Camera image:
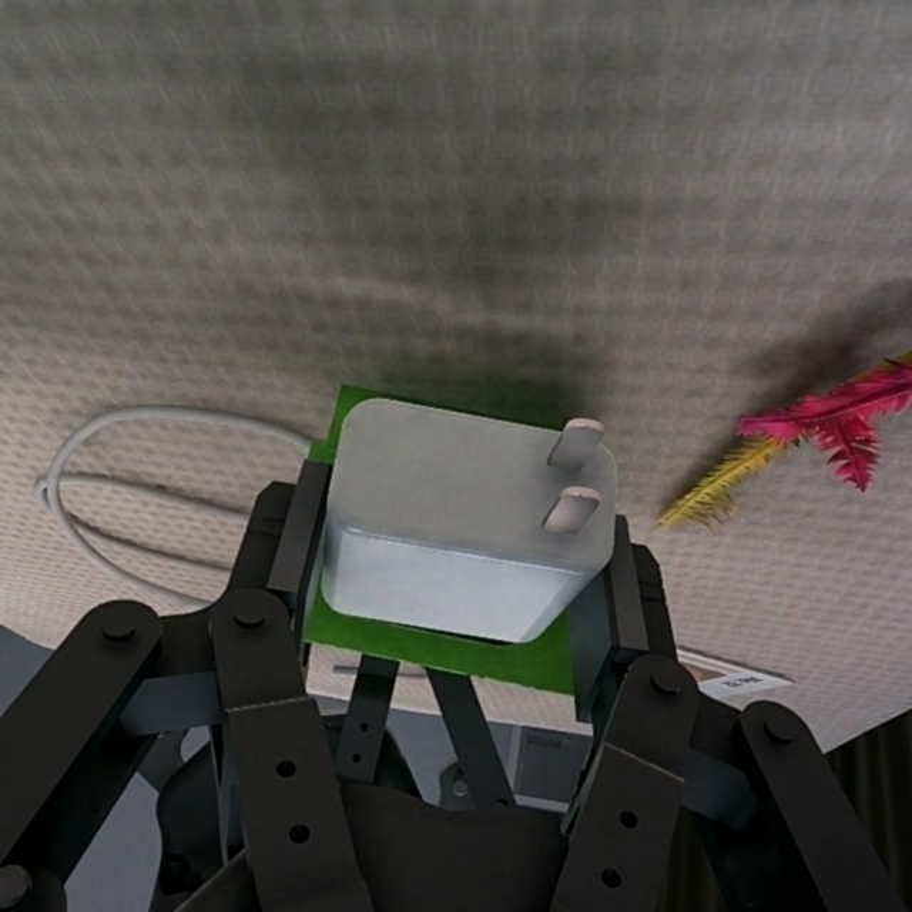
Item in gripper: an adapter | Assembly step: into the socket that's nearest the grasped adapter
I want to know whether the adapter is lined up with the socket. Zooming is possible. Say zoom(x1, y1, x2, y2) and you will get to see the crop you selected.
zoom(180, 400, 580, 800)
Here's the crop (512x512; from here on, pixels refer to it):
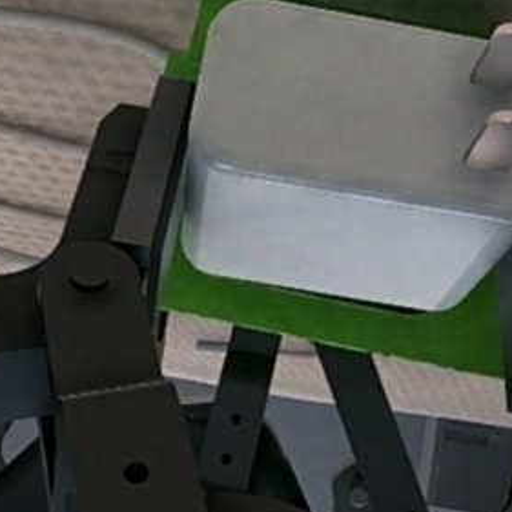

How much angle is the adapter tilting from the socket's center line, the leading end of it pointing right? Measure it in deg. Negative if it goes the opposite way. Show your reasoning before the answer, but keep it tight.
Leading end at (331, 220)
50 mm back along its center line: (380, 108)
If it were straight, that would be at (344, 211)
The difference has a component of 37.8 px right
At about 7.22 px/mm, that's 37.8 / 7.22 = 5.2 mm
Its rear end leans asin(5.2 / 50) = 6° that way, so its leading end points left
=> -6

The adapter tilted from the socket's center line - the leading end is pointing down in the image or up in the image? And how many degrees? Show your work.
Leading end at (331, 220)
50 mm back along its center line: (380, 108)
If it were straight, that would be at (344, 211)
The difference has a component of 104.8 px up in the image
At about 7.26 px/mm, that's 104.8 / 7.26 = 14.4 mm
Its rear end leans asin(14.4 / 50) = 17° that way, so its leading end points down in the image
=> down, 17°

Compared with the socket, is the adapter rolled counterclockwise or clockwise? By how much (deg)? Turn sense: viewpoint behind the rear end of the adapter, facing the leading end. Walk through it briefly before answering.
Across its leading end, its midline runs from (189, 196) to (470, 244)
Matched to the socket, that would run from (191, 190) to (469, 251)
So it's rolled about 3° counterclockwise
=> counterclockwise, 3°

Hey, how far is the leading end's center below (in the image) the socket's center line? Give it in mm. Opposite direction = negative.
0.1

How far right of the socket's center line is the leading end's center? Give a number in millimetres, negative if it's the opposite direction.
0.0

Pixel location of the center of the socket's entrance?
(329, 221)

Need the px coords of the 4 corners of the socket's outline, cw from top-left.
(209, 117), (479, 175), (450, 327), (174, 269)

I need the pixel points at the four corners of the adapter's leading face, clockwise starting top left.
(203, 126), (475, 174), (464, 318), (174, 270)

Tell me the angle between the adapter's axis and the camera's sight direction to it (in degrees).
20°

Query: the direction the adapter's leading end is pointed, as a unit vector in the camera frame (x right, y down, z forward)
[-0.16, 0.43, 0.89]

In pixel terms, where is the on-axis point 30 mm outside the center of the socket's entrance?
(335, 217)

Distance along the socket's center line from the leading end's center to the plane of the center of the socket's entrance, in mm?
Can't tell exactly when looking along the axis: roughly 0 to 19 mm. A side view would help.

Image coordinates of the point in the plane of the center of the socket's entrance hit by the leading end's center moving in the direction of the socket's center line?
(328, 222)

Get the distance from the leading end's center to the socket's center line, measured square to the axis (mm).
0.1 mm

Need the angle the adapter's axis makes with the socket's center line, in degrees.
18°
